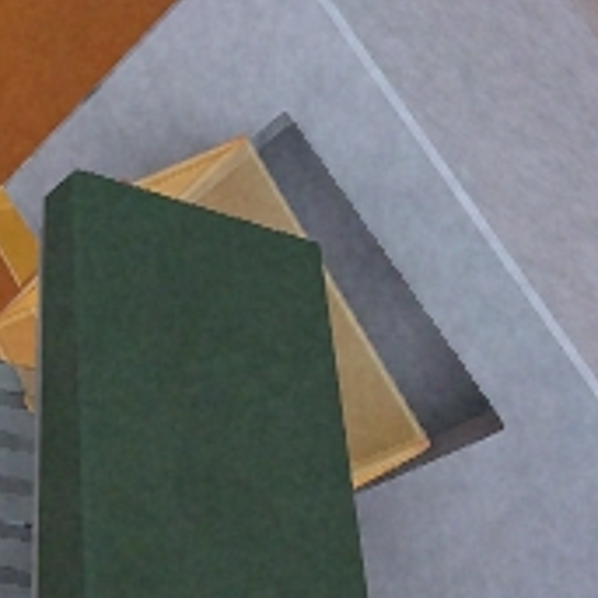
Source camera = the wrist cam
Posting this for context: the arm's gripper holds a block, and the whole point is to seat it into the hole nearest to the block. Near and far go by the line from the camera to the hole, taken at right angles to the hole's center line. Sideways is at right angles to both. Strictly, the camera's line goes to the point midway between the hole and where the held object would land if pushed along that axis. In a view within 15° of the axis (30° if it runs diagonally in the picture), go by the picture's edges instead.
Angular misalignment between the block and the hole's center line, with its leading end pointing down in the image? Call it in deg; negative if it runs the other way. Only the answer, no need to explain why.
9
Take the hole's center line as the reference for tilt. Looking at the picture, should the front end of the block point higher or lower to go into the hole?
higher
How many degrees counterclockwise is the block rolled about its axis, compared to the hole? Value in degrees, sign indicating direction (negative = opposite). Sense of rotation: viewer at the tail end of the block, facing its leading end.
3
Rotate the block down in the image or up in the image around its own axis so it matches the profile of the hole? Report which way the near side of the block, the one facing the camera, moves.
down
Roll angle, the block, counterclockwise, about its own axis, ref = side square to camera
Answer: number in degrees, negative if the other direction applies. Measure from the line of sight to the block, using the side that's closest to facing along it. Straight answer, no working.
9
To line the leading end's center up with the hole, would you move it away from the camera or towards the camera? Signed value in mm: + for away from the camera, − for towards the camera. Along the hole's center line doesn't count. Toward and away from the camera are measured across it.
-2.5
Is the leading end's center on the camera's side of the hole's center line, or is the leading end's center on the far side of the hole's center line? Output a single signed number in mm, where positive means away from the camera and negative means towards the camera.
2.5
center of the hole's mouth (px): (285, 336)
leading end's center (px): (243, 354)
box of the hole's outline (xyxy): [105, 109, 507, 525]
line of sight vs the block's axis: 47°
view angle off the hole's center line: 45°
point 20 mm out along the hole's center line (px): (150, 433)
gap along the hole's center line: 3.5 mm
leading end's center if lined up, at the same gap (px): (263, 351)
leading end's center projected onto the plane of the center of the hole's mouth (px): (264, 339)
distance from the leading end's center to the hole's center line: 2.6 mm
